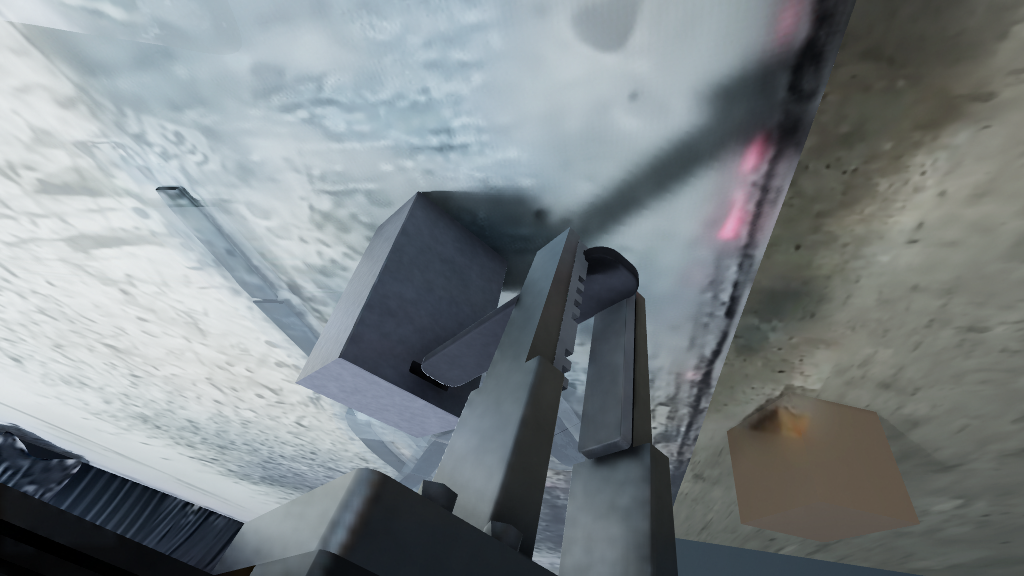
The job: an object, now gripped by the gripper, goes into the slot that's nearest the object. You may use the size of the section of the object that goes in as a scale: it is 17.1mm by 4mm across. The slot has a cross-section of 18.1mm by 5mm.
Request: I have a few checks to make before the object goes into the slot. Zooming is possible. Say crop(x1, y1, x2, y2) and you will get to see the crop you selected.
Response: crop(390, 290, 530, 430)
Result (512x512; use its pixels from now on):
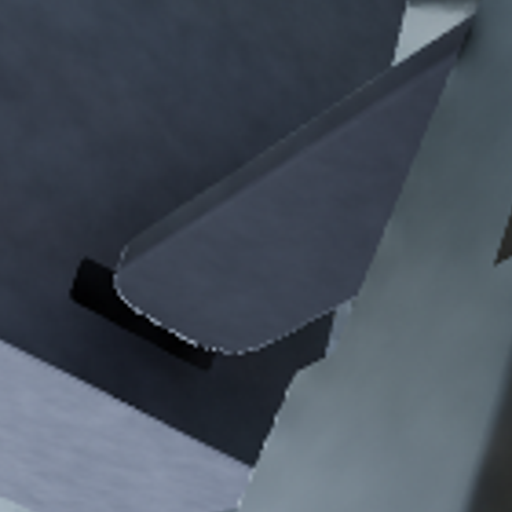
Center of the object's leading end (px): [166, 311]
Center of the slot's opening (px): [147, 315]
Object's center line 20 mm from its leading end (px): [277, 246]
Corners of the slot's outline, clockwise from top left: [83, 254], [221, 331], [209, 374], [67, 298]
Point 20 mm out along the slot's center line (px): [268, 267]
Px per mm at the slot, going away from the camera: 8.0
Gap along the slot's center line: 3.3 mm
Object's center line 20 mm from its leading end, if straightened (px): [290, 262]
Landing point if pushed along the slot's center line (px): [147, 318]
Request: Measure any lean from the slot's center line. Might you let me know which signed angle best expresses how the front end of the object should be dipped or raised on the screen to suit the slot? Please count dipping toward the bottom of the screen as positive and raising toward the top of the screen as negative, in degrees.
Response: -5°
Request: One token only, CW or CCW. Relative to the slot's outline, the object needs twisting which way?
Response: CCW
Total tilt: 5°
